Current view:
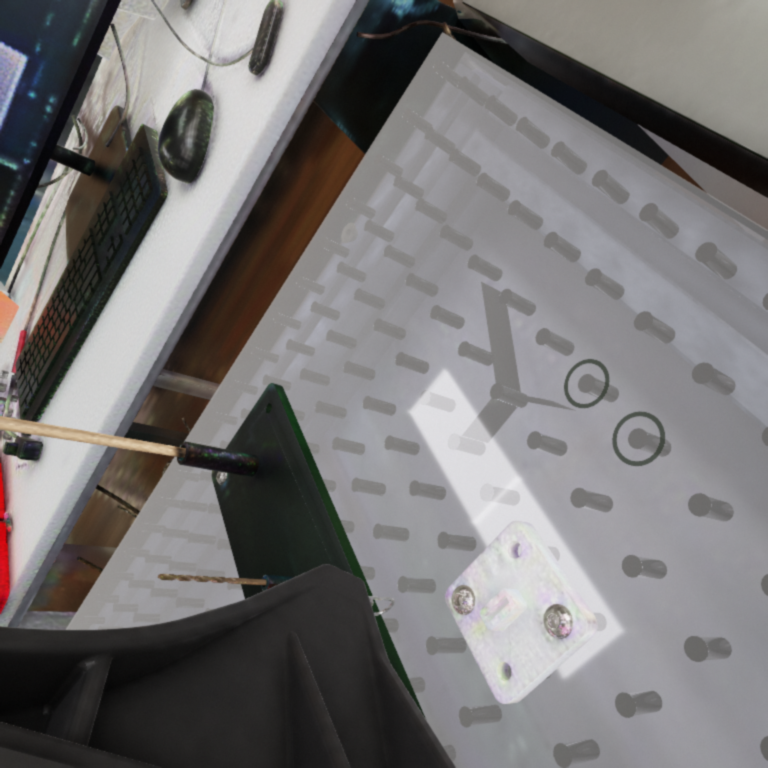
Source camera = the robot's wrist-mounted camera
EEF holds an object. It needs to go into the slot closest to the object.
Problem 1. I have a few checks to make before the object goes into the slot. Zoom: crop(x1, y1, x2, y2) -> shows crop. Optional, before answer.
crop(310, 470, 540, 700)
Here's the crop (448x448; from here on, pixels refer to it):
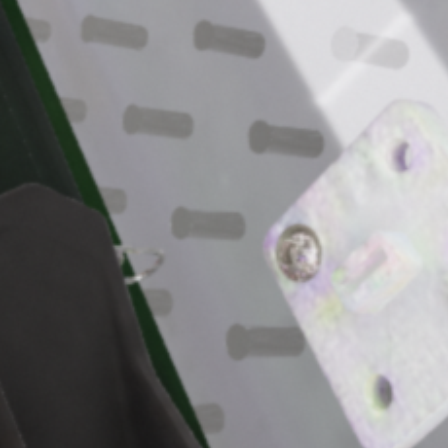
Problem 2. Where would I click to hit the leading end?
[158, 267]
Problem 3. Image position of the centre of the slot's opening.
[362, 271]
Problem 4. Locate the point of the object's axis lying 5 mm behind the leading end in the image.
[133, 266]
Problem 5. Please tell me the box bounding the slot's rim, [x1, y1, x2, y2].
[339, 245, 387, 297]
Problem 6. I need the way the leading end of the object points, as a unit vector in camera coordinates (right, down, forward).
[0.68, 0.26, 0.68]
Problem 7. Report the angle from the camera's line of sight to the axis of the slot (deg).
38
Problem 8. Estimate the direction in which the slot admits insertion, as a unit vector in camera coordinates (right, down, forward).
[0.74, 0.24, 0.63]
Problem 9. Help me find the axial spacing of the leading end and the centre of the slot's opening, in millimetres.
37.3
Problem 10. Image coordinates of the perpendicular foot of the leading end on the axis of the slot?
[186, 265]
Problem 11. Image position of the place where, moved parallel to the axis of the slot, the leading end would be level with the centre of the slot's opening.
[334, 272]
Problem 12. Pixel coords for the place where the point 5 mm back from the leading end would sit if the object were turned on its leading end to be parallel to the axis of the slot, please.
[131, 266]
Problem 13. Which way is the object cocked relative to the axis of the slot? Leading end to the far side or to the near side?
far side
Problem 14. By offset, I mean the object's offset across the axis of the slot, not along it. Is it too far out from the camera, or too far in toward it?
Too far out from the camera, 5.6 mm.
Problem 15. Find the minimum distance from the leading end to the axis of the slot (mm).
5.6
